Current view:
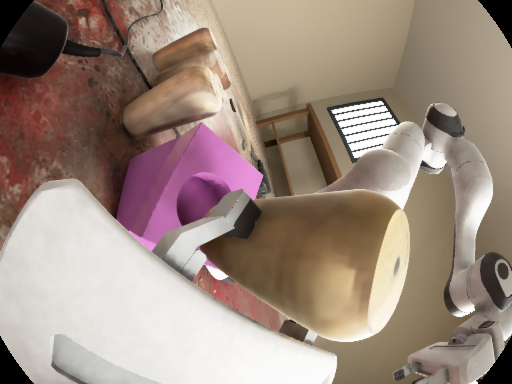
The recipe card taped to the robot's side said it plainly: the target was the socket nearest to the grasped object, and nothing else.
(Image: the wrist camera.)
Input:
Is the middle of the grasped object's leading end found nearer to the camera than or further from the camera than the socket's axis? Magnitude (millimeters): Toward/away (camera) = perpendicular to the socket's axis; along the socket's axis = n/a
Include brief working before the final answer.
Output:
Leading end at [229, 235], socket at [207, 206]
Gap along the axis ≈ 25.0 mm
Pushed straight in, it lands at [212, 232]
Its miss has a component of 7.1 px further from the camera
Scale that way ≈ 0.9 px/mm
Offset = 7.1 / 0.9 = 7.9 mm
Answer: further, 7.9 mm

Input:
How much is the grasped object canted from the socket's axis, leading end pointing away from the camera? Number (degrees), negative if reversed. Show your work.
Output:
If it were straight, the grasped object would be seen about 38° from end-on
It's seen about 28° from end-on
Its tail end leans 38 - 28 = 10° nearer to the camera, so its leading end points further from the camera
Answer: +10

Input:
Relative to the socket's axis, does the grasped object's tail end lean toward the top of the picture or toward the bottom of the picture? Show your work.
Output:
Leading end at [229, 235]
50 mm back along its center line: [264, 245]
If it were straight, that would be at [275, 241]
The difference has a component of 3.2 px toward the bottom of the picture
At about 1.51 px/mm, that's 3.2 / 1.51 = 2.1 mm
Its tail end leans asin(2.1 / 50) = 2° that way, so its leading end points toward the top of the picture
Answer: down

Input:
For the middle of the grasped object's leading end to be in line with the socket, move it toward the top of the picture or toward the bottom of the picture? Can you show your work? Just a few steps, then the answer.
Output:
Leading end at [229, 235], socket at [207, 206]
Gap along the axis ≈ 25.0 mm
Pushed straight in, it lands at [212, 232]
Its miss has a component of 25.5 px toward the bottom of the picture
Scale that way ≈ 1.07 px/mm
Offset = 25.5 / 1.07 = 23.8 mm
Answer: up

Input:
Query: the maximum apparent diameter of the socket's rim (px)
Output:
68 px

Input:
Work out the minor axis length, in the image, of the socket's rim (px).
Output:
57 px

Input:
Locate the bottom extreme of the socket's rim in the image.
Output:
[205, 240]

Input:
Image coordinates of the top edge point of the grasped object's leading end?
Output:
[232, 202]

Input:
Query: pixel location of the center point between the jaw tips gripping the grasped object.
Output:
[286, 242]

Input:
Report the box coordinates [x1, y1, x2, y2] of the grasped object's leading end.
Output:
[197, 202, 256, 266]

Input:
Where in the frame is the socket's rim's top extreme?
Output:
[211, 172]

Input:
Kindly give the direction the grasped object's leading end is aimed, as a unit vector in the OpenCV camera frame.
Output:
[-0.57, 0.05, 0.82]

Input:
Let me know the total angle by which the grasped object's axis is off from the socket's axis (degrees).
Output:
11°
